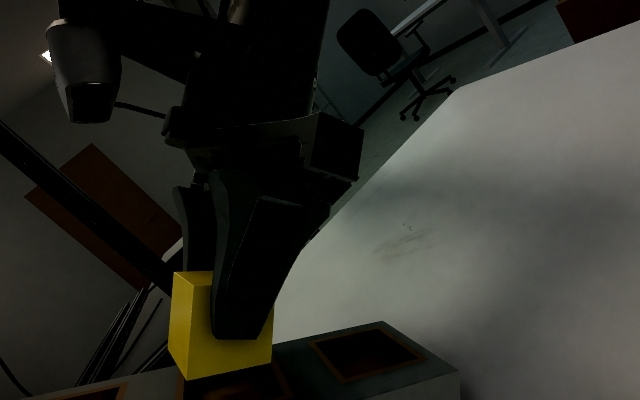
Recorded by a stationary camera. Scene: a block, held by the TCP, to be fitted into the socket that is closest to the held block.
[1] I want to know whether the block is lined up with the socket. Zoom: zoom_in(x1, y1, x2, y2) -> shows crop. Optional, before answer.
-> zoom_in(70, 150, 320, 400)
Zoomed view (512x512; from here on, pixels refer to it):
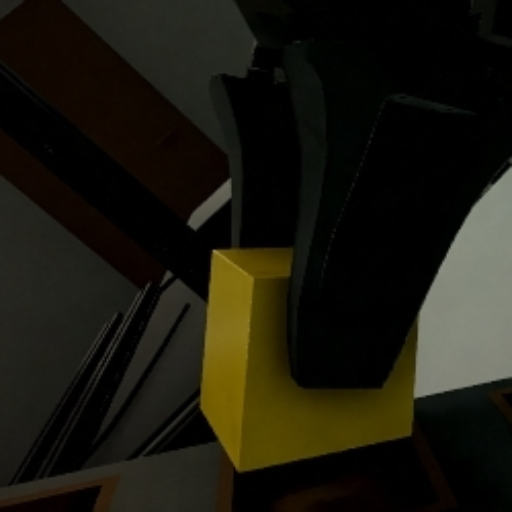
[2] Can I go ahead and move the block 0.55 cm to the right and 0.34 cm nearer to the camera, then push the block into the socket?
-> Not yet. Swing the block's tail end 8° to the left and 3° nearer to the camera, pivoting on its leading end. Roll it 14° clockwise, as seen from its tail end. Then make that move, and slide it straight in.
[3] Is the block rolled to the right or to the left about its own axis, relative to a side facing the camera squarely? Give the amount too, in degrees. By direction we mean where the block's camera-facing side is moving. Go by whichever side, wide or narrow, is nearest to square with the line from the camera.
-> Right, 20°
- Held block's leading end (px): [302, 421]
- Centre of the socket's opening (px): [329, 476]
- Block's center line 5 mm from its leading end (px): [304, 400]
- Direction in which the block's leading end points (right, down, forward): [-0.06, 1.00, -0.06]
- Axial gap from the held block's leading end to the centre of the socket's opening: 1.32 cm
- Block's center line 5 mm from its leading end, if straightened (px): [301, 401]
